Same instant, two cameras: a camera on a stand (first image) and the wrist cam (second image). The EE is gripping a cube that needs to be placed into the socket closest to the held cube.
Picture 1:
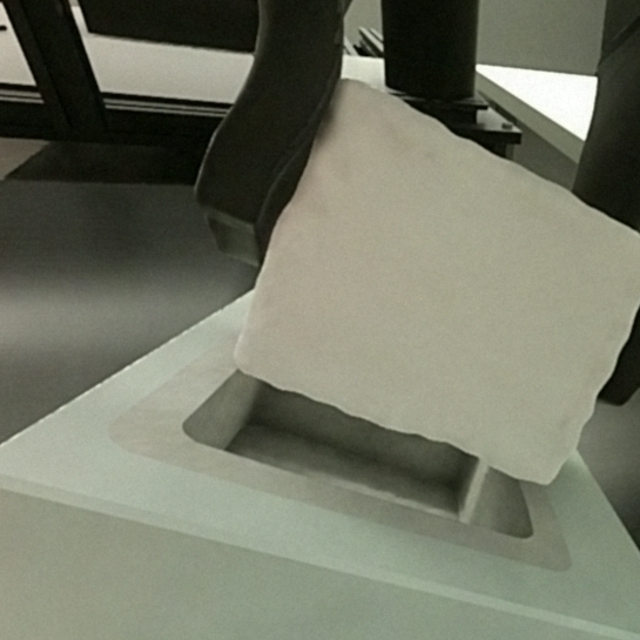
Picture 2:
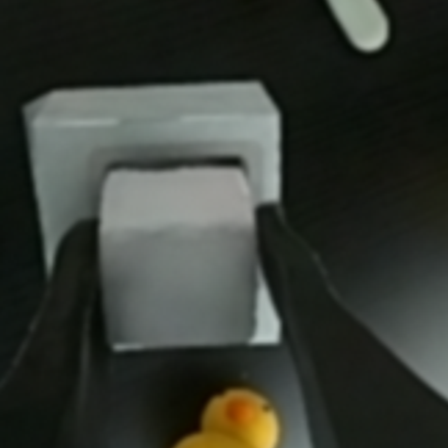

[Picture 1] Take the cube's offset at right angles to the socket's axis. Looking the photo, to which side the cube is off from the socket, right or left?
Right
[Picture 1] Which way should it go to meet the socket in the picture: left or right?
Left
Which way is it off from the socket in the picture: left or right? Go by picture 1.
Right
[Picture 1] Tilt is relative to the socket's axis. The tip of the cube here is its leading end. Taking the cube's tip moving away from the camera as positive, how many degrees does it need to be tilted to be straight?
5°
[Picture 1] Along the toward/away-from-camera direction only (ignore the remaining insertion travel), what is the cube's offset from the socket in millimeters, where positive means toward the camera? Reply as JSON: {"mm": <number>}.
{"mm": 2}
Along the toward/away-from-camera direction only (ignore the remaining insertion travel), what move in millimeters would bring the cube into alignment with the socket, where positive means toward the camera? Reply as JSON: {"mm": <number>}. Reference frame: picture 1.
{"mm": -2}
